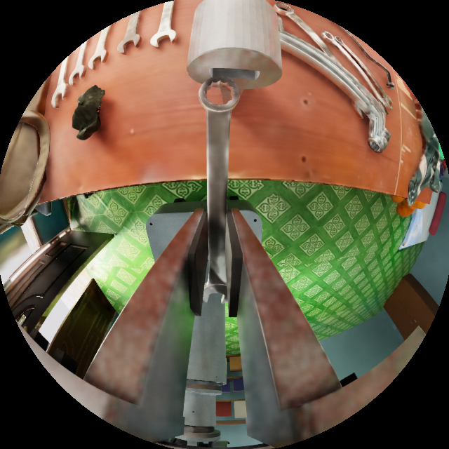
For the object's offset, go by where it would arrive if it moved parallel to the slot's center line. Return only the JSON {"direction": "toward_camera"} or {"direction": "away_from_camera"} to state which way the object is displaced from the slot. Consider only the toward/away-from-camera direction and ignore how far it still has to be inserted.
{"direction": "away_from_camera"}
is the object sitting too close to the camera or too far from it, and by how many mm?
too far from the camera, 2 mm
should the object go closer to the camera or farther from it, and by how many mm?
closer to the camera, 2 mm
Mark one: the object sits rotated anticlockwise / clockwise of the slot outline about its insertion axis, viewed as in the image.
clockwise
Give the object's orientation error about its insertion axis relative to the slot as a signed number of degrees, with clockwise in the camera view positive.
5°
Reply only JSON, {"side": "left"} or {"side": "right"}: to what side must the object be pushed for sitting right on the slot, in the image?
{"side": "right"}
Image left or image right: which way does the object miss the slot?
Image left
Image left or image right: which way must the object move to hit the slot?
Image right
